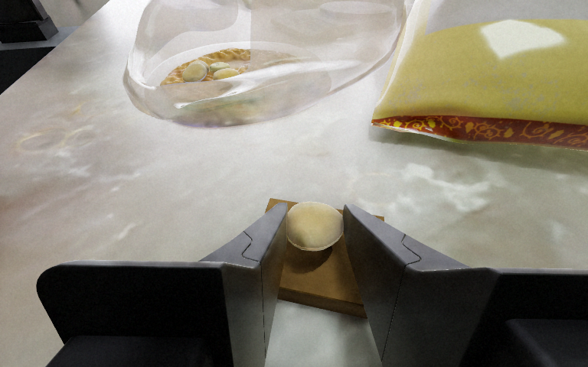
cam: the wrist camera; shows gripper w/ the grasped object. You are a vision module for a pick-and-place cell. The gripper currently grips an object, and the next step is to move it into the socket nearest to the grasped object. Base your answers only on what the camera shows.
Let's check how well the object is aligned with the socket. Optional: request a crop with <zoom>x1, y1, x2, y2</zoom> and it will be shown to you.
<zoom>220, 180, 370, 330</zoom>
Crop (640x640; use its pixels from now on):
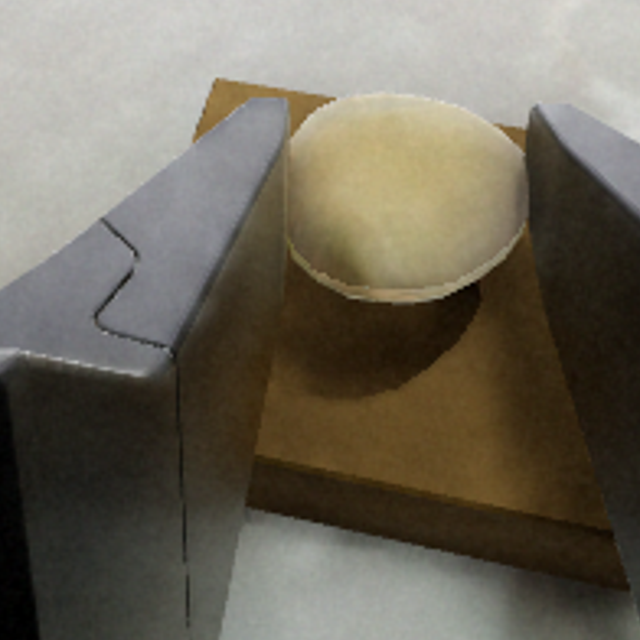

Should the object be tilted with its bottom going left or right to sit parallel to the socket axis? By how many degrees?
Left, 1 deg

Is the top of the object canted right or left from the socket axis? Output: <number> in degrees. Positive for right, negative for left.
-1

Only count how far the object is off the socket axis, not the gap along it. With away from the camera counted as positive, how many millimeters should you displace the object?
-3.4 mm

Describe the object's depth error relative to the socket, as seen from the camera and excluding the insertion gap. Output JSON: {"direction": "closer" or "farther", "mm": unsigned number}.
{"direction": "farther", "mm": 3.4}

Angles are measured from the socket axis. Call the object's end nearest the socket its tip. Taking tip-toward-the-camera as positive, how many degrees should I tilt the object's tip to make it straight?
-8 degrees

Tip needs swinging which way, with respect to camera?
Away from the camera.

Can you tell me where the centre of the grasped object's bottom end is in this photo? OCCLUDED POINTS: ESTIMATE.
(399, 216)

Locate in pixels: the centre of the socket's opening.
(348, 269)

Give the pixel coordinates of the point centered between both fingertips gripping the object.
(387, 147)

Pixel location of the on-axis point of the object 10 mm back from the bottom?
(404, 151)

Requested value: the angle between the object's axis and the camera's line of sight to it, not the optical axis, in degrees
42 deg

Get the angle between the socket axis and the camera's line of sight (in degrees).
31 deg

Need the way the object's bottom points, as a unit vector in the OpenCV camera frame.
[-0.01, 0.80, 0.60]

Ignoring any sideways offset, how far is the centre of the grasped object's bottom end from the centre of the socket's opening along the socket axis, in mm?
6.5 mm

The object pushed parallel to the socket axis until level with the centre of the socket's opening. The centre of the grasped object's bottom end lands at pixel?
(395, 248)

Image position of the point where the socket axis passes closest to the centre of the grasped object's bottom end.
(350, 238)

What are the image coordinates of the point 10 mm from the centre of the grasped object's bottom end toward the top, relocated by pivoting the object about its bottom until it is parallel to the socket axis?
(405, 161)
